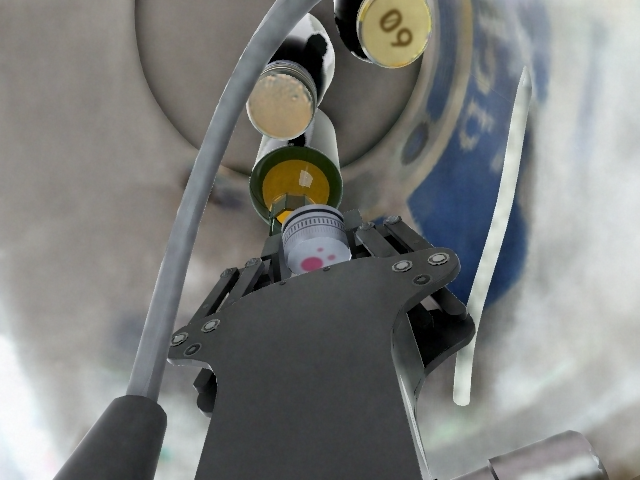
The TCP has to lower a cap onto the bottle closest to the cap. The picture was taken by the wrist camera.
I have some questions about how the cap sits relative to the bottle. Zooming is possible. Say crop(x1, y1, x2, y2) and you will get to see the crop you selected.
crop(260, 130, 420, 290)
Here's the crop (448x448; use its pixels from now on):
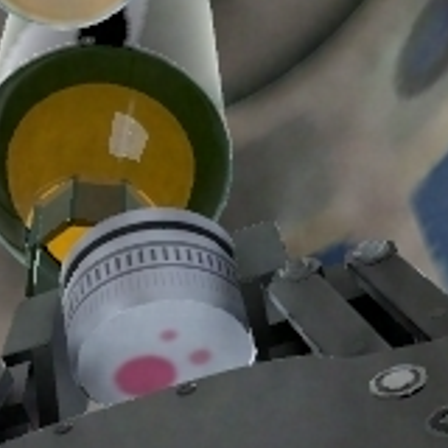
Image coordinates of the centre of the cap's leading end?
(150, 275)
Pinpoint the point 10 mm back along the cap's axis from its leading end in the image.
(158, 320)
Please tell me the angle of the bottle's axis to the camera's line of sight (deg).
34
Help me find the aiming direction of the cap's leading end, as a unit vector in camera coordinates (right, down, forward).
[-0.13, -0.72, 0.68]
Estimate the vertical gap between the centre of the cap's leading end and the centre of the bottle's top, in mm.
4.0
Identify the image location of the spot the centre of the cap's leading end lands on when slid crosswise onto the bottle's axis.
(91, 292)
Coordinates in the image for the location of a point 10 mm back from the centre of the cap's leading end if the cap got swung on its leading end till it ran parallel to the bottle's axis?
(149, 310)
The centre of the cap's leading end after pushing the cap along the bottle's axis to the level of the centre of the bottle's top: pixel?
(150, 261)
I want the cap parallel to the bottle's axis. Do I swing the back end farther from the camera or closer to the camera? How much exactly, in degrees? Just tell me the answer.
11° closer
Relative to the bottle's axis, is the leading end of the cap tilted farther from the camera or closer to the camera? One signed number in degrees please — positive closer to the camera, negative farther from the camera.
11
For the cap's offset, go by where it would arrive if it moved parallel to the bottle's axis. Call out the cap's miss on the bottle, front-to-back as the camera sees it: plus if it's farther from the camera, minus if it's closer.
-3.9 mm
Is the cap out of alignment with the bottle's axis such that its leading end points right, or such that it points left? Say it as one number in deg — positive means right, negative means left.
-8
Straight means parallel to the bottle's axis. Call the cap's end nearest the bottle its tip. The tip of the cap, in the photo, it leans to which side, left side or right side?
left
